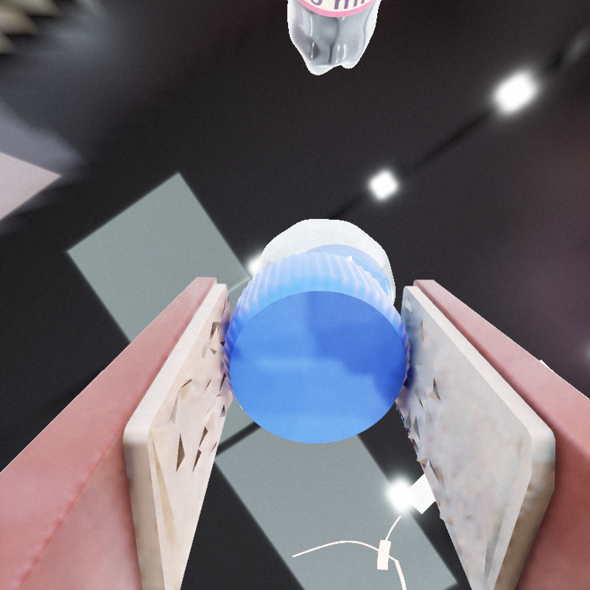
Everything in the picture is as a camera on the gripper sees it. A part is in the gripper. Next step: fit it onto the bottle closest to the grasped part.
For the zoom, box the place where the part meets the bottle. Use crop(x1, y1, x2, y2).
crop(170, 160, 480, 470)
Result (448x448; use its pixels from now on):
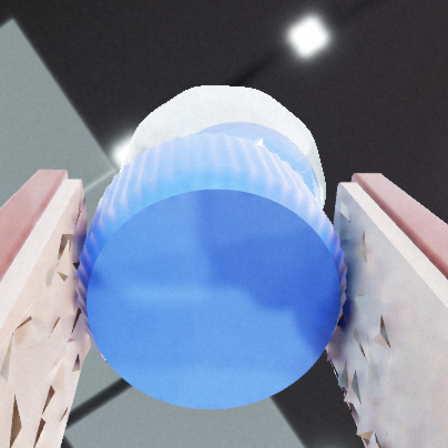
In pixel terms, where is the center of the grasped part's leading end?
(205, 243)
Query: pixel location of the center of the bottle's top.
(245, 213)
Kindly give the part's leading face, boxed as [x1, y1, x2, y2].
[92, 132, 318, 338]
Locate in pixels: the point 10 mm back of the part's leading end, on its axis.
(210, 280)
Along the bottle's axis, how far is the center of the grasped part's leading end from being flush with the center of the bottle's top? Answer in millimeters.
Can't tell exactly from nearly end-on: about 14 to 25 mm. A look from the side would help.
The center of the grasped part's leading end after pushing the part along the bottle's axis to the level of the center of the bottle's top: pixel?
(203, 227)
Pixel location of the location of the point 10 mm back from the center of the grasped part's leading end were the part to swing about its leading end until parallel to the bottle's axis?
(207, 256)
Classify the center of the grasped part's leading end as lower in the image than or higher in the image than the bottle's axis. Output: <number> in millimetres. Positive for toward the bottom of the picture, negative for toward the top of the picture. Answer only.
2.3
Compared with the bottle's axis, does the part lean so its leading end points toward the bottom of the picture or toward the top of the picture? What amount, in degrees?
Up, 17 deg
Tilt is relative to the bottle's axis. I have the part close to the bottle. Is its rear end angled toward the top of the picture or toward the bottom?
Bottom
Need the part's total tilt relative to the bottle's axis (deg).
17 deg
